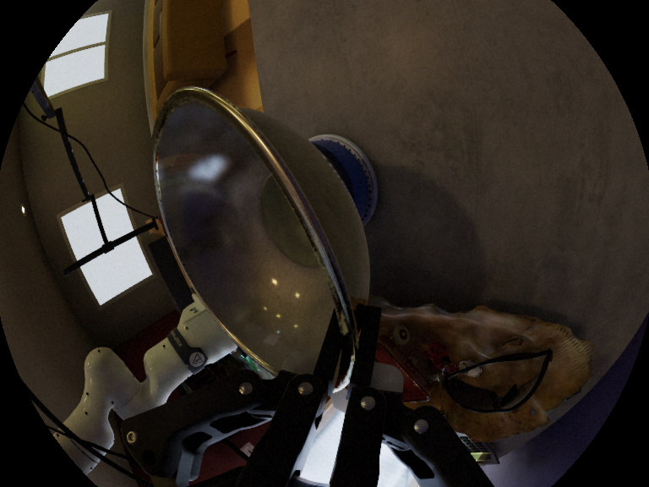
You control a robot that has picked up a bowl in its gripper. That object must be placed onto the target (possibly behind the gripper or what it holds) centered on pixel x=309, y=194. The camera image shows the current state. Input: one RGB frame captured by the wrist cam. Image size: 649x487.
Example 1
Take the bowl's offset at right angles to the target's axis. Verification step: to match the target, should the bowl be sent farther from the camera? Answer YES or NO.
YES
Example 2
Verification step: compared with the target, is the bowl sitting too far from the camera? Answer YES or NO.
NO
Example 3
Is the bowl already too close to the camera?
Yes
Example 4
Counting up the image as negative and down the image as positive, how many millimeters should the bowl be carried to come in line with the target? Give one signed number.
-15.4 mm
